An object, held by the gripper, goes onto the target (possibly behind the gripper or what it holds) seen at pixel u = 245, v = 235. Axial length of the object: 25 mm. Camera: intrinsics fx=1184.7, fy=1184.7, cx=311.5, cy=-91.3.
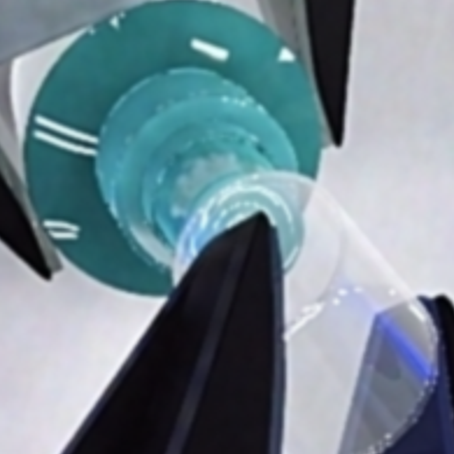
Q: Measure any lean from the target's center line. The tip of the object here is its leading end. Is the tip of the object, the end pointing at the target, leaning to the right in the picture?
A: No

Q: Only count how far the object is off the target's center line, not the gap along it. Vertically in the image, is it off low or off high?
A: Low

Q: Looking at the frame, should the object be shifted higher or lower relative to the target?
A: Higher

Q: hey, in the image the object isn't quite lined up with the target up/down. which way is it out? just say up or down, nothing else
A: down

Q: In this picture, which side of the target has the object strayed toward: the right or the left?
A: It has strayed toward the right.

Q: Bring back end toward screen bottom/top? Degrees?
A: Toward screen top, 10.3°
